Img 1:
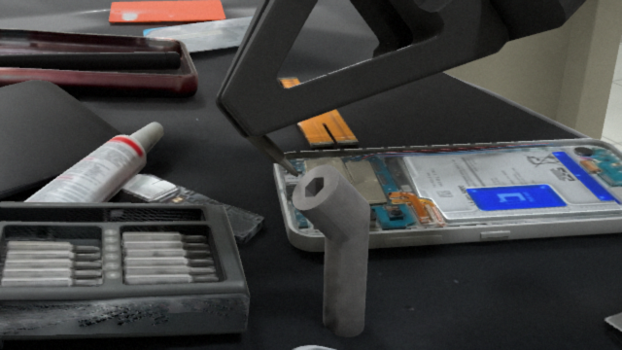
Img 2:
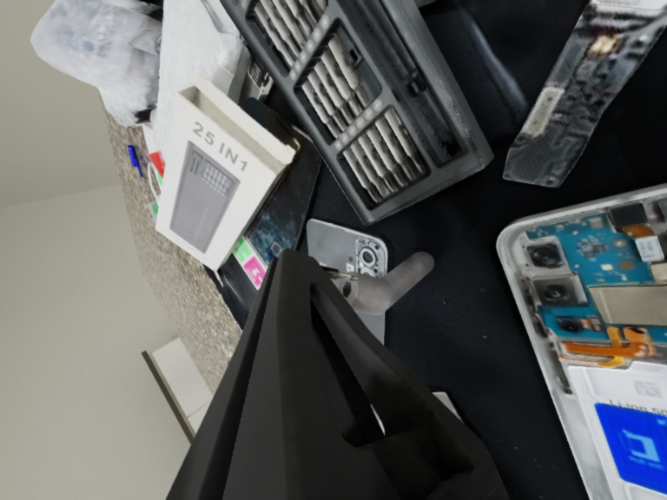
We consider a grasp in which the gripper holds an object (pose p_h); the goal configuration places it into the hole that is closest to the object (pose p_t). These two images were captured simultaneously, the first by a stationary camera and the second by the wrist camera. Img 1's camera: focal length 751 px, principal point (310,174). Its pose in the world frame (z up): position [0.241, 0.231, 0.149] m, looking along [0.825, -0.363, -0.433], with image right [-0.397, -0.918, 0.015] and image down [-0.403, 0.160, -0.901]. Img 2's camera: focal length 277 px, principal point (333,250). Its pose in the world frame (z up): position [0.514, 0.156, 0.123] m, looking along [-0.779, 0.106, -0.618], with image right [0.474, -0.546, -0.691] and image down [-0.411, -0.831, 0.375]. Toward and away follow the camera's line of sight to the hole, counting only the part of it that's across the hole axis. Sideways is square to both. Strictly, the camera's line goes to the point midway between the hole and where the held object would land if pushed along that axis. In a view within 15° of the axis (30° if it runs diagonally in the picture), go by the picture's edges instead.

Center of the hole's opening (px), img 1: (314,187)
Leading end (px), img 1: (297,175)
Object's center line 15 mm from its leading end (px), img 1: (267,147)
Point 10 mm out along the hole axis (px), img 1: (293,166)
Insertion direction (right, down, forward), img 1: [0.58, 0.58, 0.57]
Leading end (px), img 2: (357,279)
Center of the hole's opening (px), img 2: (347,289)
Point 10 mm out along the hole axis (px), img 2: (326,284)
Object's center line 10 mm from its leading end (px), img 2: (334,274)
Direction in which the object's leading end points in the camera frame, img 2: [0.91, 0.23, 0.33]
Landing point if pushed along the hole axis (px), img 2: (359,279)
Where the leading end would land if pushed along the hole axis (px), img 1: (298,176)
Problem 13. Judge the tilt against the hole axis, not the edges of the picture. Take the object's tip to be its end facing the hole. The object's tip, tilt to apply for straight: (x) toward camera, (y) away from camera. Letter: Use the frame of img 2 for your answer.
y
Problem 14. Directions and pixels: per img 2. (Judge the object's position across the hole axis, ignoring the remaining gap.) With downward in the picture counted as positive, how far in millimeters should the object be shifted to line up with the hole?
+5 mm
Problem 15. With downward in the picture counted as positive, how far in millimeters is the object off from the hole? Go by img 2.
-5 mm
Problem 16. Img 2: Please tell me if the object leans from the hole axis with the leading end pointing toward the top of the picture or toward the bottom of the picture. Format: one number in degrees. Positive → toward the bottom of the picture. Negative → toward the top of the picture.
-1.0
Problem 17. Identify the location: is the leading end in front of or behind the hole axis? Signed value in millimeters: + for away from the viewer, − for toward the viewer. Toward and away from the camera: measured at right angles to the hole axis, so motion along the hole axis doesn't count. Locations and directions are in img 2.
-8
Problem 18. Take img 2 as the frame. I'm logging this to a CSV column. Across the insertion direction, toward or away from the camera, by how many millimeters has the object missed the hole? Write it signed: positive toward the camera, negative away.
8
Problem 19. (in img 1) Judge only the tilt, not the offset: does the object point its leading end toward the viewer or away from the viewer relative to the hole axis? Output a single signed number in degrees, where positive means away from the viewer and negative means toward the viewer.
+4.4
